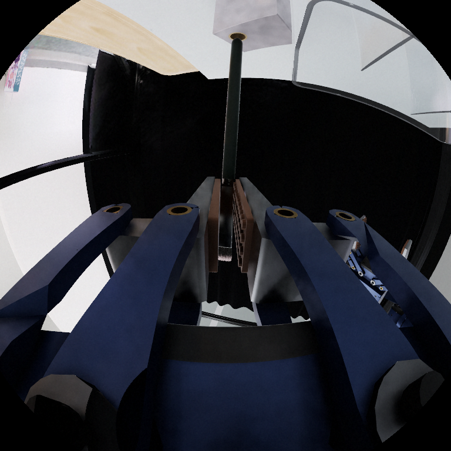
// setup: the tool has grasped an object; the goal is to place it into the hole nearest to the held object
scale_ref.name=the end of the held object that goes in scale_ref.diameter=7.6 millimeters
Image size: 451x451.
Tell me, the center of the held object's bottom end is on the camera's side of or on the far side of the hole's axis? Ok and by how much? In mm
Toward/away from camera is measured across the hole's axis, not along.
Camera's side, 2.1 mm
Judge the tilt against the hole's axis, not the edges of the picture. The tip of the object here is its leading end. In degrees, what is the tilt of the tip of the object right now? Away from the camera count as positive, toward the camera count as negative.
+12°
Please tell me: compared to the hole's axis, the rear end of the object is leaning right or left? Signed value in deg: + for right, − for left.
-1
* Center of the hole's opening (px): (237, 36)
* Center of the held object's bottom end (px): (237, 38)
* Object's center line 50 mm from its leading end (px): (233, 95)
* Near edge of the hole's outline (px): (238, 33)
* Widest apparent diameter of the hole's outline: 15 px
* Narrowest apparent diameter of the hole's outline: 7 px
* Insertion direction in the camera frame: [0.05, -0.91, -0.42]
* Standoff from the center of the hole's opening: 3.2 mm
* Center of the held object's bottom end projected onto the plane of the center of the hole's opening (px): (237, 35)
